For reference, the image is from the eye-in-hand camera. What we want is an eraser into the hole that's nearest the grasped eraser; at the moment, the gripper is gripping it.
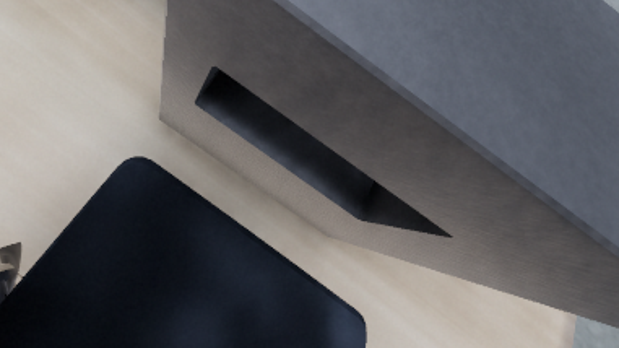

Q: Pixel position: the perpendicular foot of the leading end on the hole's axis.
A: (261, 238)
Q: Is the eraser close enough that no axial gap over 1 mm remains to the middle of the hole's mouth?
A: No
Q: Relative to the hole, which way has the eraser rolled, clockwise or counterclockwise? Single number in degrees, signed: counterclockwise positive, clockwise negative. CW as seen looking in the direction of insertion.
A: -4
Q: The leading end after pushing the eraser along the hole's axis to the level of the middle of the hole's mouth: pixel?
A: (282, 147)
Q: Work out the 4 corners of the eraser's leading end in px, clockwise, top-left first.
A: (138, 149), (373, 319), (299, 268), (139, 153)
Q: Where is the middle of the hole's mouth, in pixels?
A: (302, 159)
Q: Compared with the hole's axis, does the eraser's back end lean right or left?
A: Left
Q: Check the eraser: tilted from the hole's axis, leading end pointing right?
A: Yes
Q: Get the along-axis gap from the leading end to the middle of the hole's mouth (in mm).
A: 21
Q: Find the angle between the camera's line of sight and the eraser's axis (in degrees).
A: 89
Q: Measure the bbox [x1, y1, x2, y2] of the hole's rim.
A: [193, 64, 455, 238]
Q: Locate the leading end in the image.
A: (239, 224)
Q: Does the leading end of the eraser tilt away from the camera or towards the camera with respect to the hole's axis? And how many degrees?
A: 2° towards
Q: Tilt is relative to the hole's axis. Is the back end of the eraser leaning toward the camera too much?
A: No
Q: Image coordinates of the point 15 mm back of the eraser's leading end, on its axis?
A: (201, 287)
